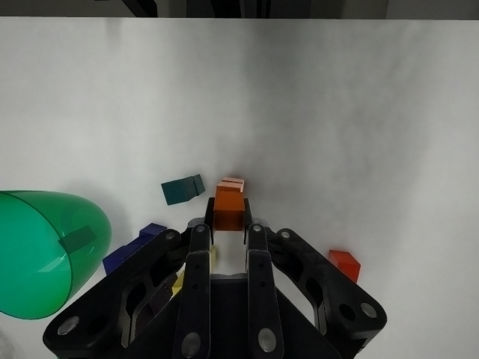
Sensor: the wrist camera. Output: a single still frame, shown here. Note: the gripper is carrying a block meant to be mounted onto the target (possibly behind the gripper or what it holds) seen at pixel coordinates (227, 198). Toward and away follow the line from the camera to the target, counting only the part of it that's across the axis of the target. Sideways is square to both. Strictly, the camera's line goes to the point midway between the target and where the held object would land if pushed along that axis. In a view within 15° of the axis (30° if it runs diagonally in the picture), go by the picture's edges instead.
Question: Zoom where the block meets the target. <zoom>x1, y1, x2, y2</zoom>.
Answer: <zoom>190, 160, 290, 260</zoom>
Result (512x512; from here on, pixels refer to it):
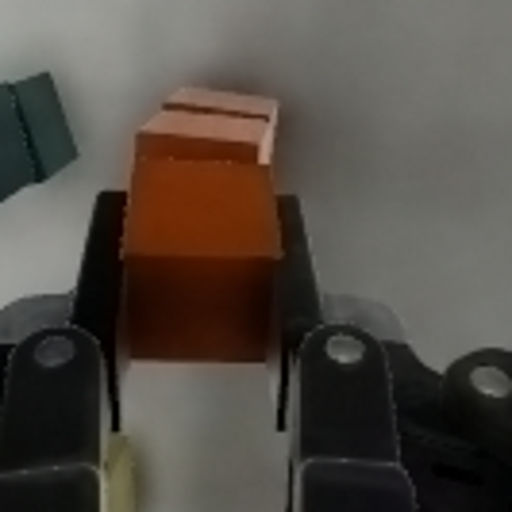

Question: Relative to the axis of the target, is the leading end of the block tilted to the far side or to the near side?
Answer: Near side

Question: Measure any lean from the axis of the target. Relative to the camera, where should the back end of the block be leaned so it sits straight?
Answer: Toward the camera

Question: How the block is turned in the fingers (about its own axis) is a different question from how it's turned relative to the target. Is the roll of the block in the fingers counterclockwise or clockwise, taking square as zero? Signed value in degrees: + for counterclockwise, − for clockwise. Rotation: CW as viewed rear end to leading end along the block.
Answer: -2

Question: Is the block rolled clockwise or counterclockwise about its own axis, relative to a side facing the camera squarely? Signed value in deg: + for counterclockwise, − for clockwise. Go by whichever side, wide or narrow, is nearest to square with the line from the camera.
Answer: -3

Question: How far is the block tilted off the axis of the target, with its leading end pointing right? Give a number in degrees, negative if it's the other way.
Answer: -19

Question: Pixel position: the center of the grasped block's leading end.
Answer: (199, 212)

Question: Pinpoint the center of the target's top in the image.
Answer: (193, 198)

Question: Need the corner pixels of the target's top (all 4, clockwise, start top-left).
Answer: (134, 130), (261, 142), (250, 265), (127, 251)

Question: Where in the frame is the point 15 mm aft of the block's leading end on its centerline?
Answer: (198, 267)

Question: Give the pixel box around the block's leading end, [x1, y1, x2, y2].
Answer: [131, 156, 272, 262]

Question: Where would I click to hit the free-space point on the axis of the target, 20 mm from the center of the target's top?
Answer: (173, 229)

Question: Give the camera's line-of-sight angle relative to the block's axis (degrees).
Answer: 40°

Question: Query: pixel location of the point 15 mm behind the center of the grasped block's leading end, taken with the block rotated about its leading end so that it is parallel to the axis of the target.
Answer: (184, 237)

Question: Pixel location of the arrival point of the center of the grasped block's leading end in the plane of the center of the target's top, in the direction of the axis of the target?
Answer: (207, 198)
